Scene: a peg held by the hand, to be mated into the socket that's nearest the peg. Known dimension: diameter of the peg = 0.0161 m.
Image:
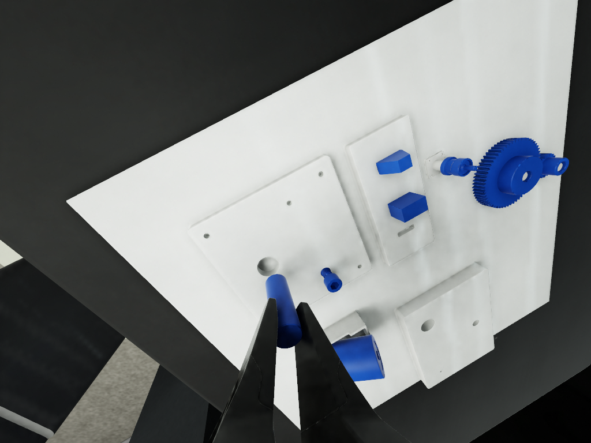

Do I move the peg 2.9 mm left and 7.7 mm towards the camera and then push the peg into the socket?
No. Swing the peg's back end 3° away from the camera, pivoting on its leading end. Then make that move, and slide it straight in.
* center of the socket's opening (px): [268, 266]
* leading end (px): [276, 283]
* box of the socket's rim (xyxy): [257, 256, 279, 276]
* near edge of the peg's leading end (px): [274, 274]
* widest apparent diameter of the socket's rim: 22 px
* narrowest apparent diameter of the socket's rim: 19 px
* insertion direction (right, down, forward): [-0.23, -0.33, 0.92]
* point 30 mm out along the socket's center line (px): [273, 291]
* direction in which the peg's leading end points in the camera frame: [-0.21, -0.28, 0.94]
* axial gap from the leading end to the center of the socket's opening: 12.3 mm
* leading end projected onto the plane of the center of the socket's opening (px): [273, 273]
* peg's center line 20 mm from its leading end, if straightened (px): [280, 301]
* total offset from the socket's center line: 8.2 mm
